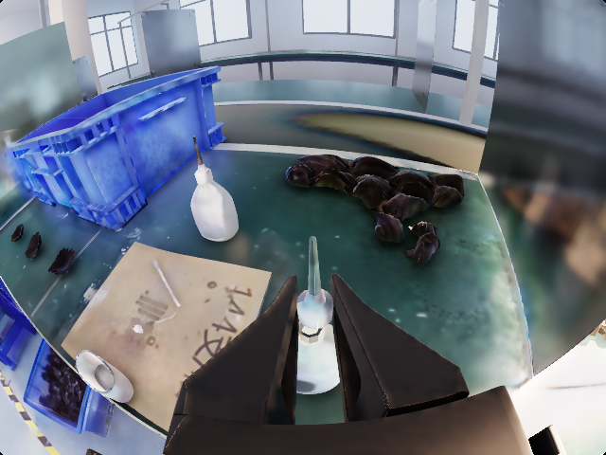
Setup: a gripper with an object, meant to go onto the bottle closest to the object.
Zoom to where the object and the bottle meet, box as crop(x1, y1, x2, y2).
crop(250, 250, 360, 360)
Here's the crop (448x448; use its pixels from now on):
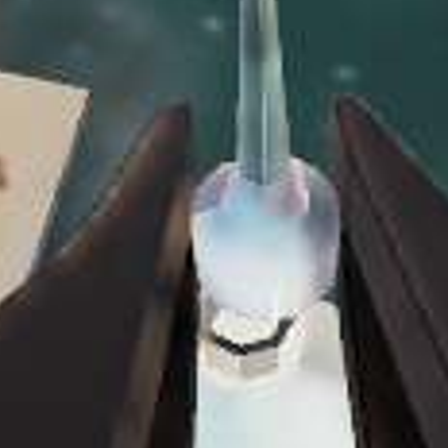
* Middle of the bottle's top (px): [244, 308]
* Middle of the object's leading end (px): [266, 260]
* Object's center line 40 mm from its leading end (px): [257, 10]
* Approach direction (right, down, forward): [0.03, 0.75, 0.66]
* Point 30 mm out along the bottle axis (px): [241, 165]
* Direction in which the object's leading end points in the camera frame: [0.05, 0.77, 0.64]
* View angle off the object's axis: 31.3 degrees
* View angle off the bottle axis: 26.6 degrees
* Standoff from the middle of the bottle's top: 7.2 mm
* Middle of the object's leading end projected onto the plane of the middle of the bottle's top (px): [266, 289]
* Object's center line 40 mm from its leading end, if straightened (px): [269, 22]
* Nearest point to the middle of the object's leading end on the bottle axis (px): [244, 280]

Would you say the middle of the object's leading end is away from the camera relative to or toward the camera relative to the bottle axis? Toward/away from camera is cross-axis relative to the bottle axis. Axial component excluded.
Away

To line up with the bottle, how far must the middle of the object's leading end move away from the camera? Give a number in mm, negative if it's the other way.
-2.6

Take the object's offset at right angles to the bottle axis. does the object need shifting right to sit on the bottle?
no

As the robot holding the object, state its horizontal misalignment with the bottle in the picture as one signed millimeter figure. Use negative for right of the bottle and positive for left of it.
-2.5 mm

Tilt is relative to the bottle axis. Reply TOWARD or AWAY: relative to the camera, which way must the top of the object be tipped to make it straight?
TOWARD

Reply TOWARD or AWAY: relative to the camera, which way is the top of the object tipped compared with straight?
AWAY
